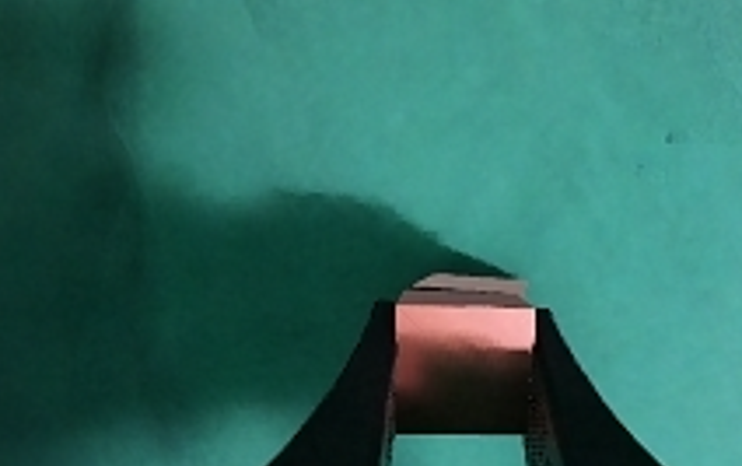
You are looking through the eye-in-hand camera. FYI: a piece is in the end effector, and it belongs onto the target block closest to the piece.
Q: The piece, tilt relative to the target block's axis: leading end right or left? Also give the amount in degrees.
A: Left, 13°
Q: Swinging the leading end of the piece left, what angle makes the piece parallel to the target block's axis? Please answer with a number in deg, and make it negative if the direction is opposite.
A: -13
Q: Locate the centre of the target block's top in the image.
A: x=461, y=341
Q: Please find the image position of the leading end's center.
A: x=459, y=345
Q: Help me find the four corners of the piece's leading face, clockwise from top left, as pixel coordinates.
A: x=403, y=289, x=517, y=293, x=511, y=397, x=402, y=396
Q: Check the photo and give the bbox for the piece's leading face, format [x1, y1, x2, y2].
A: [402, 289, 517, 397]
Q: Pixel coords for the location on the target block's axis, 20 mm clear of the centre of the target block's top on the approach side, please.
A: x=446, y=360
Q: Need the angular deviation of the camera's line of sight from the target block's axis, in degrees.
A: 17°
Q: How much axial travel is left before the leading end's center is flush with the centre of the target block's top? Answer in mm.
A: Unclear at this size: roughly 0 to 11 mm. A closer look would help.
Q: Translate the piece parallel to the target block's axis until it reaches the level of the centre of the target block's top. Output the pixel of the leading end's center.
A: x=462, y=341
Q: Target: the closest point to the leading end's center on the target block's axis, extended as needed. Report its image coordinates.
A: x=458, y=345
